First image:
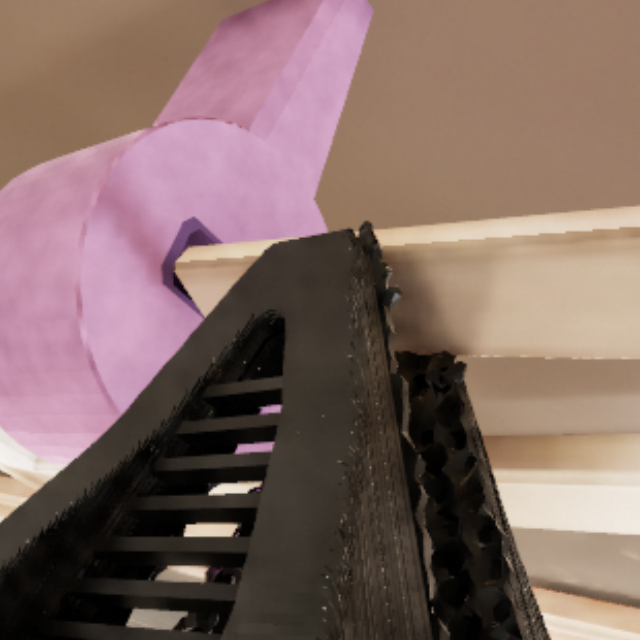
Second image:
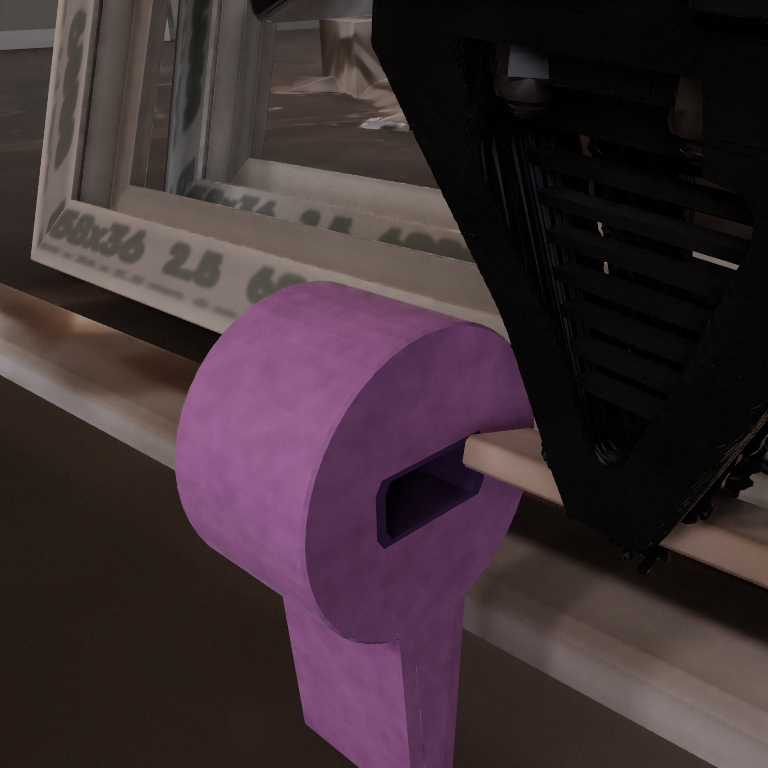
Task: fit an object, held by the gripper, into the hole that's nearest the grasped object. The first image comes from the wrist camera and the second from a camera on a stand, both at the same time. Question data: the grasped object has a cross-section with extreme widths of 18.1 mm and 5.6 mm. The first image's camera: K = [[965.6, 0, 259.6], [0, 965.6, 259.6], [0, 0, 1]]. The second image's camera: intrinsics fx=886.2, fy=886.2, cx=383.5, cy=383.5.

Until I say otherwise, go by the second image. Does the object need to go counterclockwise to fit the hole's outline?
Yes
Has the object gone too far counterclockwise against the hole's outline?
No
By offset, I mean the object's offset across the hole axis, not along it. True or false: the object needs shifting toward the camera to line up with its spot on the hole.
True
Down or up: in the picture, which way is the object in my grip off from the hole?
up
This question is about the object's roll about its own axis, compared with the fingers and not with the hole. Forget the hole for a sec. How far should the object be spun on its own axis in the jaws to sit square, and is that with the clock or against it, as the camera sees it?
15.9 degrees against the clock
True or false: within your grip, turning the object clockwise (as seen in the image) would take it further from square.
True
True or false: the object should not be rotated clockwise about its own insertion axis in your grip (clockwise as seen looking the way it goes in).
True
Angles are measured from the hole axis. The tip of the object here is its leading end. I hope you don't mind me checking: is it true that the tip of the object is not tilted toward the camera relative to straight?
Yes
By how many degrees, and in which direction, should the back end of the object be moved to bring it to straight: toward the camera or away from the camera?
3.6°, away from the camera
